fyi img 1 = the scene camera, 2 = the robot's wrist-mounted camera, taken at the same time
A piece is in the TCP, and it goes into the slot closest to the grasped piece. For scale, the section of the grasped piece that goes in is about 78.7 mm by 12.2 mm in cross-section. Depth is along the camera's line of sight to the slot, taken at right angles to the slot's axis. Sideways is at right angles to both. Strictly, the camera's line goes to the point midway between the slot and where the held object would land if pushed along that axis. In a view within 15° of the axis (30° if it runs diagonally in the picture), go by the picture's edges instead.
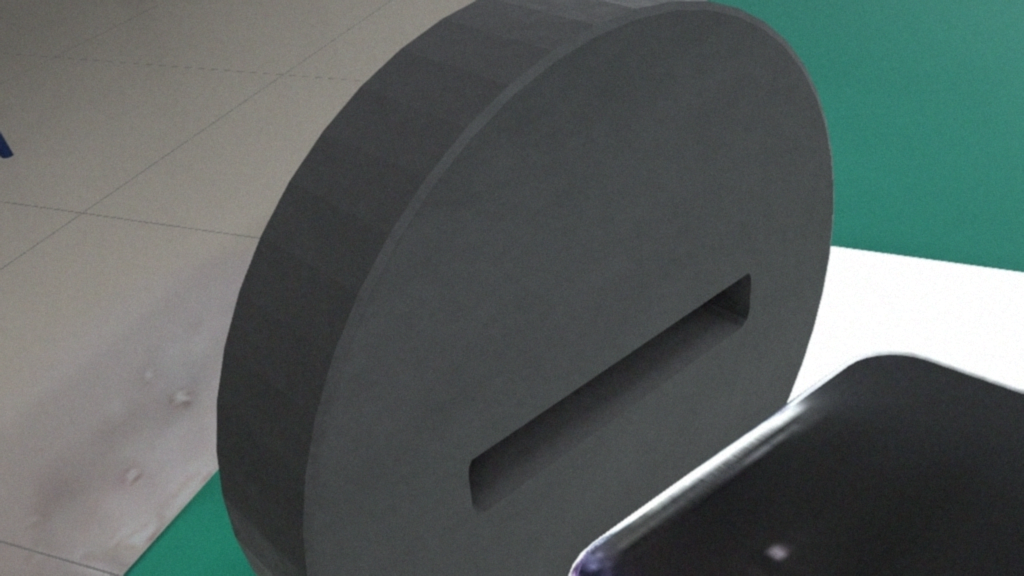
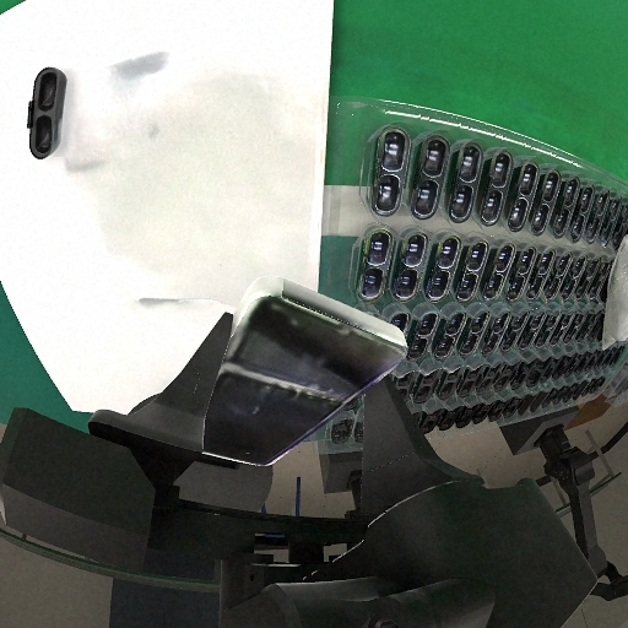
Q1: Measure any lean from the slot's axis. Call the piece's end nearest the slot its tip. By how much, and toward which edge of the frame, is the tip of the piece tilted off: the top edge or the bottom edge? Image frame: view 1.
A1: 2° toward the bottom edge

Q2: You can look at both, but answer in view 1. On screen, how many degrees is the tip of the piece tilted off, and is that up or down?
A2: 2°, down

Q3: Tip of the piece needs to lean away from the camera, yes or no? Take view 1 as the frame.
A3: No

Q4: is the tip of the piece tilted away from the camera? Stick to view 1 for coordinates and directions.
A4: yes

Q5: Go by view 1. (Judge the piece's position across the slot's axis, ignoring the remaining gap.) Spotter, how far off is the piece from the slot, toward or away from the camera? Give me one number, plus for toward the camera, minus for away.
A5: +18.4 mm

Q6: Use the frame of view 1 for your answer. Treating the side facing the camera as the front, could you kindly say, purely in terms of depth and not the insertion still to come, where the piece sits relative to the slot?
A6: In front of it

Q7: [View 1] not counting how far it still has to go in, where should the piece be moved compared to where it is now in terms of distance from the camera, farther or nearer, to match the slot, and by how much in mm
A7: farther, 18.4 mm
